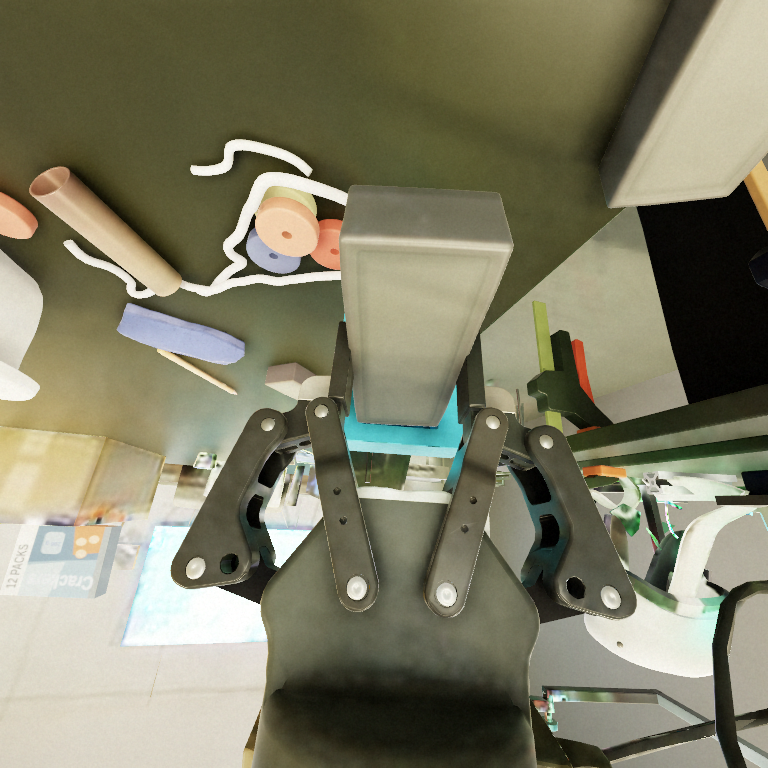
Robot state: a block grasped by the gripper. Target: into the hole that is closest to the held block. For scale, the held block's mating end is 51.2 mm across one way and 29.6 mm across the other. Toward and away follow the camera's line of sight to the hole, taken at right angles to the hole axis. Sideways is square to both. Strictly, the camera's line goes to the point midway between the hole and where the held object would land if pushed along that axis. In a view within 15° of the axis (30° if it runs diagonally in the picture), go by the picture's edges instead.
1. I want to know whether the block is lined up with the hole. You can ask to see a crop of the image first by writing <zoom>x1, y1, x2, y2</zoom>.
<zoom>280, 220, 610, 550</zoom>
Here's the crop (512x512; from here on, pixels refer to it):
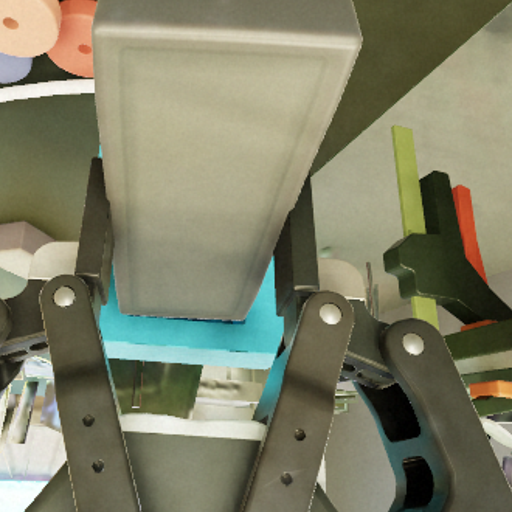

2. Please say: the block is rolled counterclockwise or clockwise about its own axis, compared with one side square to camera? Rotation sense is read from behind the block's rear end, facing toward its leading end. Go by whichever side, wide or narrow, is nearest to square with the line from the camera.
Counterclockwise
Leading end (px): (182, 286)

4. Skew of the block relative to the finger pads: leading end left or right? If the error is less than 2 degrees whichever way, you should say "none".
none
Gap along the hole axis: 7 mm
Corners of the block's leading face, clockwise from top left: (125, 253), (241, 259), (244, 323), (119, 316)
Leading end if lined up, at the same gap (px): (188, 280)
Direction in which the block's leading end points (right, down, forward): [-0.03, 0.52, 0.85]
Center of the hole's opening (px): (185, 285)
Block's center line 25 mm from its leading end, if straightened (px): (192, 266)

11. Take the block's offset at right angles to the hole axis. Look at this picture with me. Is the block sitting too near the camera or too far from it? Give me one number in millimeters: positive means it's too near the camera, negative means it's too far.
+4 mm

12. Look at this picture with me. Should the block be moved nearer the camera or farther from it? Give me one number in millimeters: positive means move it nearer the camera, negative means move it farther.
-4 mm

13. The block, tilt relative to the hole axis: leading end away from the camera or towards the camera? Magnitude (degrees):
8 degrees towards
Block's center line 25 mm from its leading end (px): (187, 255)
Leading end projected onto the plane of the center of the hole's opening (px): (180, 291)
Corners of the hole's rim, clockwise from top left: (127, 246), (245, 256), (245, 325), (121, 315)

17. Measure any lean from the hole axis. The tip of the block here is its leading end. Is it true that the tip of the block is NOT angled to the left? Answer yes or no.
yes

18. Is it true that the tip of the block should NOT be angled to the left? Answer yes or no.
no

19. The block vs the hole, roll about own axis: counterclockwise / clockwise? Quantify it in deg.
0 degrees
